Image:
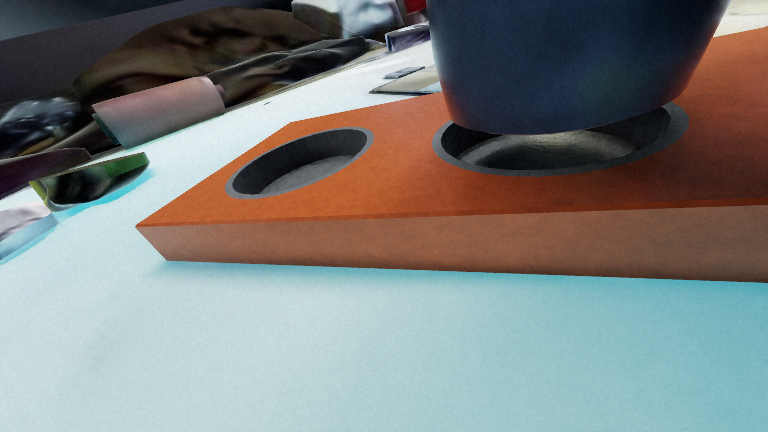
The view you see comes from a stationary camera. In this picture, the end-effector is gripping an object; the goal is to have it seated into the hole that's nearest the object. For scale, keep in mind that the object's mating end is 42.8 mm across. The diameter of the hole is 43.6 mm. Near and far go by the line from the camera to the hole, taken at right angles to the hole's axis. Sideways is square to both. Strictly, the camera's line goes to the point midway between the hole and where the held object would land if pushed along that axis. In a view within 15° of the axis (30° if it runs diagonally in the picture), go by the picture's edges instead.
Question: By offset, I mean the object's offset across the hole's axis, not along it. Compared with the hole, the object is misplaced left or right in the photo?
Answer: Right

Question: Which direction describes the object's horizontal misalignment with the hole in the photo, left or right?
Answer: Right

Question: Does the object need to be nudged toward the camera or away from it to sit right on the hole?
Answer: Away from it
